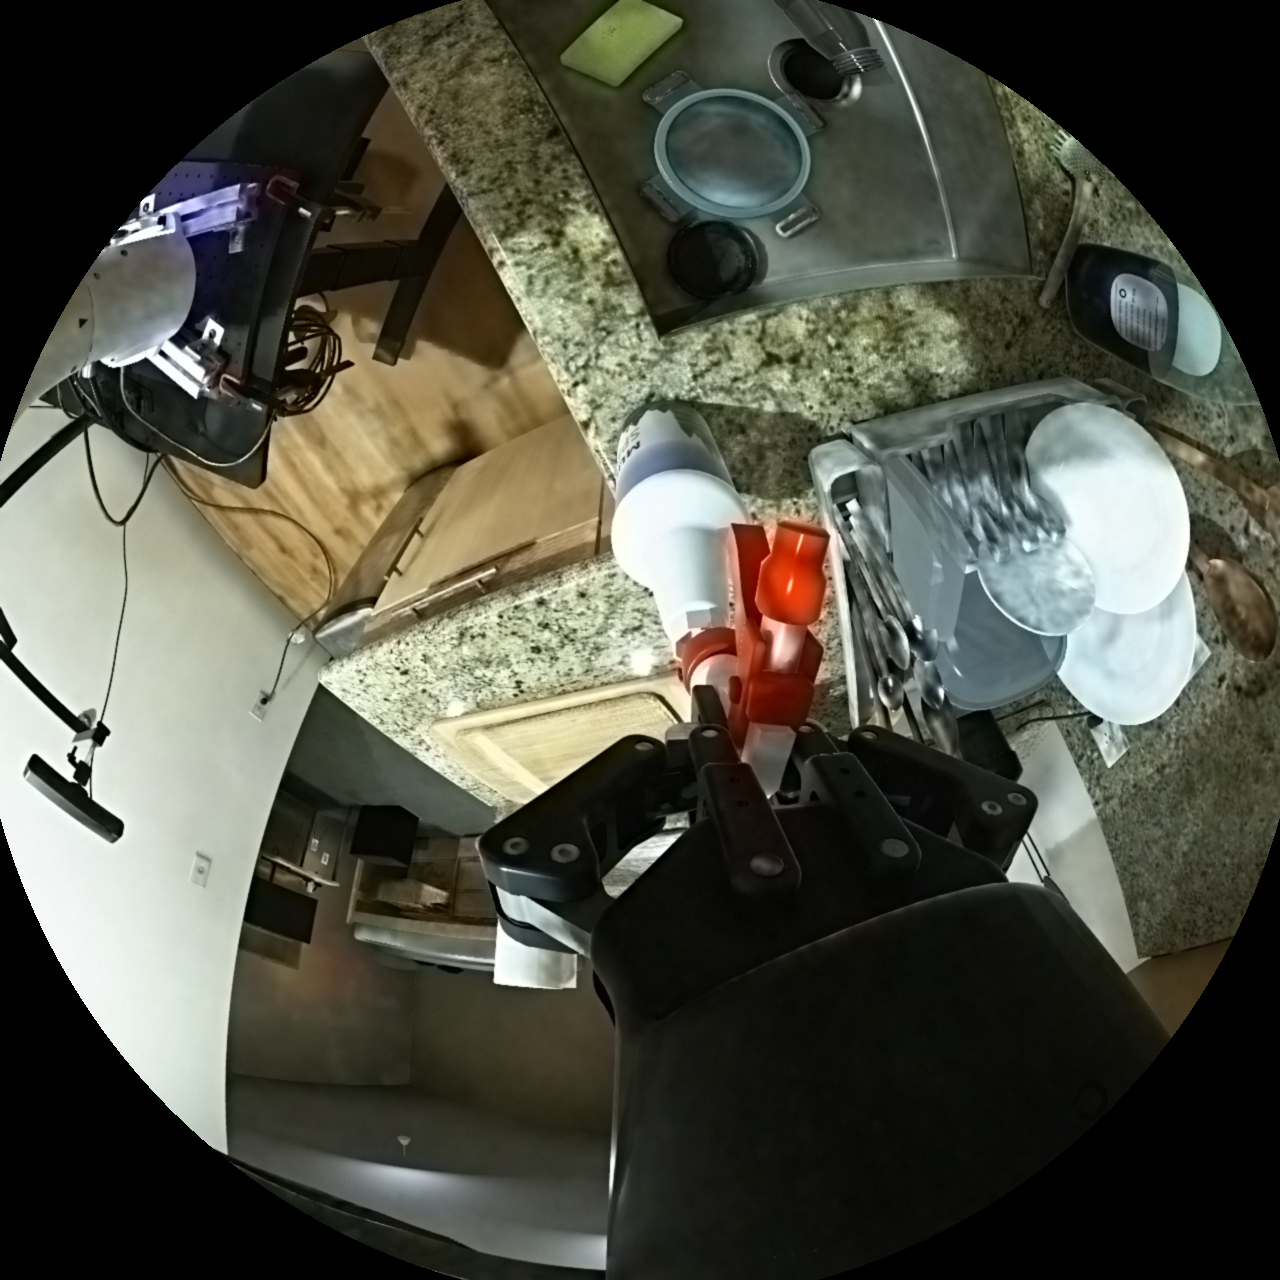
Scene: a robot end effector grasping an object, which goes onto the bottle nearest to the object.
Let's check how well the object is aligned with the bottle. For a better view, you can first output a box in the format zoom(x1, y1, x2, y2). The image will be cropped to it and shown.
zoom(610, 610, 880, 880)
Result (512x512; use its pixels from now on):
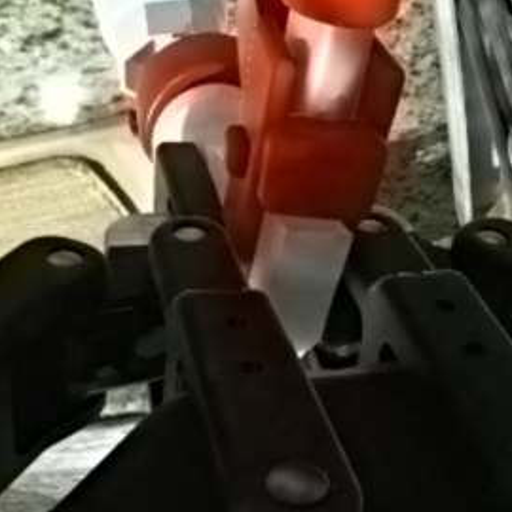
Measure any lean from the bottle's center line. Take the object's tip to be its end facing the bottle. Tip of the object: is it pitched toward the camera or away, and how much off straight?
Away, 20°
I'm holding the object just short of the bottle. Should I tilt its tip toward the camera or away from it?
Toward the camera.
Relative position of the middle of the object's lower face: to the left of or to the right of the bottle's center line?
Right
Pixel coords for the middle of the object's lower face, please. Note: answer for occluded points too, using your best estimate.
(205, 95)
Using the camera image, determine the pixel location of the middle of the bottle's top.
(172, 70)
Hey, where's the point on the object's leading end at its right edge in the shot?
(274, 82)
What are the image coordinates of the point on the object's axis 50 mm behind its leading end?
(240, 230)
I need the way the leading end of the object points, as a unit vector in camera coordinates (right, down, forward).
[0.01, -0.46, 0.89]
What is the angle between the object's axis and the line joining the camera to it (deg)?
31°
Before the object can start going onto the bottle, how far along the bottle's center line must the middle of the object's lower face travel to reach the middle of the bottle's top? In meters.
0.0099 m
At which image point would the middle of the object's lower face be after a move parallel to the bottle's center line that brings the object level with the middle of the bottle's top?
(199, 64)
